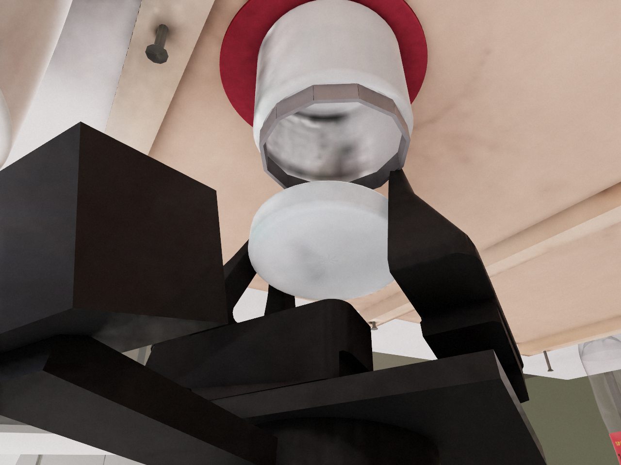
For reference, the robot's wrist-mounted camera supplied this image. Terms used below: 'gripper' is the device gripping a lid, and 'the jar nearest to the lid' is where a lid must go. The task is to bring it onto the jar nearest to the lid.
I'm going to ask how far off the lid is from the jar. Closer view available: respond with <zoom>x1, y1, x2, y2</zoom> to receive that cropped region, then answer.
<zoom>210, 60, 490, 340</zoom>
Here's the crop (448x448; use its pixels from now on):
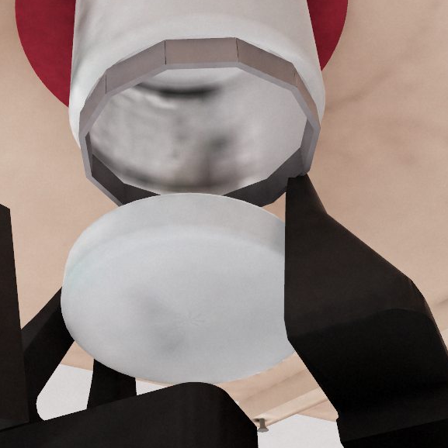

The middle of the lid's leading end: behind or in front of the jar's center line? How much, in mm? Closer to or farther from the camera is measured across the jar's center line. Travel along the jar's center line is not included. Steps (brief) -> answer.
Leading end at (188, 284), jar at (198, 153)
Gap along the axis ≈ 19.2 mm
Pushed straight on, it lands at (185, 221)
Its miss has a component of 66.2 px away from the viewer
Scale that way ≈ 2.54 px/mm
Offset = 66.2 / 2.54 = 26.1 mm
Final answer: 26.1 mm behind

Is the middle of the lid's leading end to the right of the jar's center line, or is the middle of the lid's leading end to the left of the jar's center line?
Left

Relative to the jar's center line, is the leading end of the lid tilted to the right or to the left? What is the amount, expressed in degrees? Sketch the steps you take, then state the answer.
Leading end at (188, 284)
10 mm back along its center line: (188, 317)
If it were straight, that would be at (190, 321)
The difference has a component of 1.7 px to the left
At about 4.22 px/mm, that's 1.7 / 4.22 = 0.4 mm
Its rear end leans asin(0.4 / 10) = 2° that way, so its leading end points to the right
Final answer: 2° right

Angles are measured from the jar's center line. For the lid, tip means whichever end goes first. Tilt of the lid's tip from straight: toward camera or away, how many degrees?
Away, 10°

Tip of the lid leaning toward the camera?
No

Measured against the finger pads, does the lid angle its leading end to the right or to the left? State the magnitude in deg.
0°
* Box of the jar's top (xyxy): [78, 61, 318, 222]
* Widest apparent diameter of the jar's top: 241 px
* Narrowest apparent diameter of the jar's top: 159 px
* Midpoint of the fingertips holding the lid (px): (199, 228)
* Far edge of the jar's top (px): (201, 222)
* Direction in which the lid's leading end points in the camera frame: [0.03, -0.76, 0.65]
